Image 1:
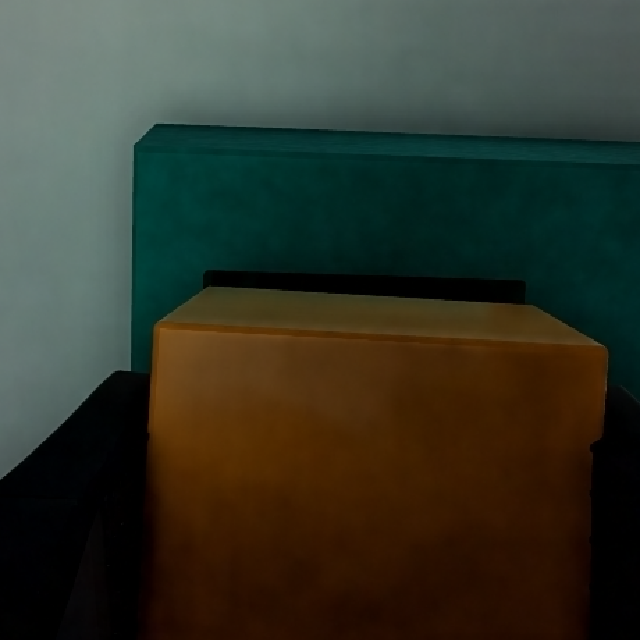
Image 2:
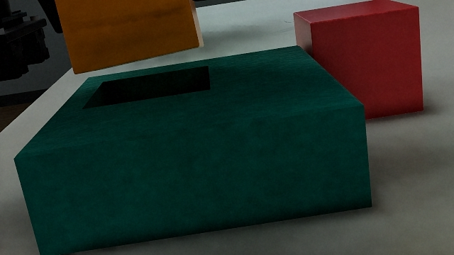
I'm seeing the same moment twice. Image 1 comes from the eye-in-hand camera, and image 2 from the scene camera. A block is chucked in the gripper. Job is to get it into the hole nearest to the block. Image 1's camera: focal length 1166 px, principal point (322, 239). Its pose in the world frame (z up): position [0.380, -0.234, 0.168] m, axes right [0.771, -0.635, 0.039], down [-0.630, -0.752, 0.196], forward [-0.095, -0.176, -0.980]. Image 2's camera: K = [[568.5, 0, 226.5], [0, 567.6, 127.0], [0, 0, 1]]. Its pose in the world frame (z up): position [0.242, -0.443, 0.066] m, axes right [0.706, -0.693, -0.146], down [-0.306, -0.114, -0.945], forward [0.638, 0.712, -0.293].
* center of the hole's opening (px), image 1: (358, 428)
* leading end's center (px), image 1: (361, 458)
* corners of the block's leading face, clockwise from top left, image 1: (206, 285), (537, 304), (516, 630), (188, 609)
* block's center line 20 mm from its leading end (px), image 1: (363, 500)
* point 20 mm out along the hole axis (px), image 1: (371, 491)
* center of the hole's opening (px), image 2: (151, 85)
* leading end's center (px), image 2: (145, 59)
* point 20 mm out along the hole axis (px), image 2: (140, 28)
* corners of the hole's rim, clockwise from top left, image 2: (102, 81), (208, 65), (210, 89), (81, 109)
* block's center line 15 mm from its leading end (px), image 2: (135, 16)
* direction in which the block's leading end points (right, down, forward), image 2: [0.22, 0.97, 0.14]
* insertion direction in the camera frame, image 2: [0.15, 0.95, 0.29]
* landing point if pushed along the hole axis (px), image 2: (150, 85)
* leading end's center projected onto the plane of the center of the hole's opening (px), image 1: (356, 431)

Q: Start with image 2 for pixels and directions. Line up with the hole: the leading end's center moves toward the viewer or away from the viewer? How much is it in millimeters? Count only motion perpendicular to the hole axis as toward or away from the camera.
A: 0.3 mm away

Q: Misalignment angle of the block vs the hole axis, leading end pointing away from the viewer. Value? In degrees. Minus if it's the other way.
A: -9

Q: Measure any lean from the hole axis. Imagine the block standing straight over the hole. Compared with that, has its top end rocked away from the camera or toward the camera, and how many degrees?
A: Away from the camera, 9 degrees.

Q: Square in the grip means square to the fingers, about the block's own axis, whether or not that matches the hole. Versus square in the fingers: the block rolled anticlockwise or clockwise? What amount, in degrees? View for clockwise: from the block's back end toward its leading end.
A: 1 degree clockwise

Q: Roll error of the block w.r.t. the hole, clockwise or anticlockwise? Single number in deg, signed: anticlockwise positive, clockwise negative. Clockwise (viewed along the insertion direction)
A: -1

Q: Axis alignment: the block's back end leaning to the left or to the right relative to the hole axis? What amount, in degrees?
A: 3 degrees left

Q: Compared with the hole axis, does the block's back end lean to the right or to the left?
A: left
